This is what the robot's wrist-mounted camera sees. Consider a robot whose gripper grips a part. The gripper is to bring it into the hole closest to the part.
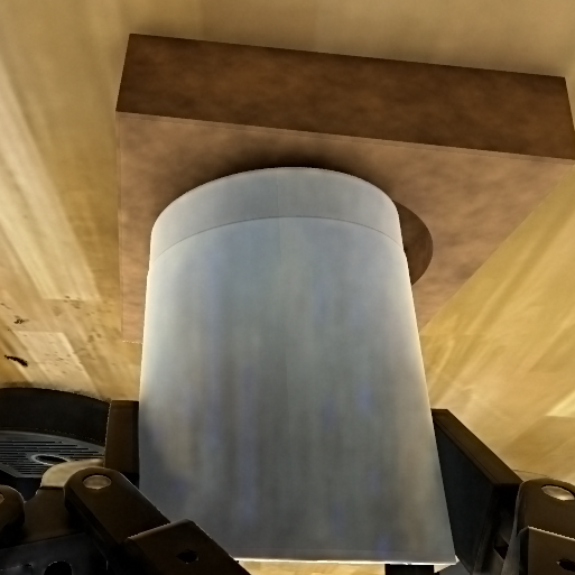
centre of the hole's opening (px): (306, 261)
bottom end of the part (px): (270, 233)
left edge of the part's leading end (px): (153, 242)
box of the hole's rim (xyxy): [191, 186, 432, 316]
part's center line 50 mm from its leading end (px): (277, 417)
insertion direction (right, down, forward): [0.13, -0.91, 0.39]
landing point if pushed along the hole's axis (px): (271, 218)
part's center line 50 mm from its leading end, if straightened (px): (260, 409)
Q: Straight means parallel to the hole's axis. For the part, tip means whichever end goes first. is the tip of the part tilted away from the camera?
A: no
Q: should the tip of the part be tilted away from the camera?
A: yes
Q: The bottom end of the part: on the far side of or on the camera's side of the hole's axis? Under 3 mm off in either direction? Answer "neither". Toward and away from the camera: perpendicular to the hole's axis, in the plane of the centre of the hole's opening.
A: camera's side
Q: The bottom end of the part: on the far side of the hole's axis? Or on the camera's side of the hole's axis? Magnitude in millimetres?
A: camera's side, 21 mm
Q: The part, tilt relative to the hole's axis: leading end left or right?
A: left
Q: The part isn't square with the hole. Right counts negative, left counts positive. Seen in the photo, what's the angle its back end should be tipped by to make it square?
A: 5°
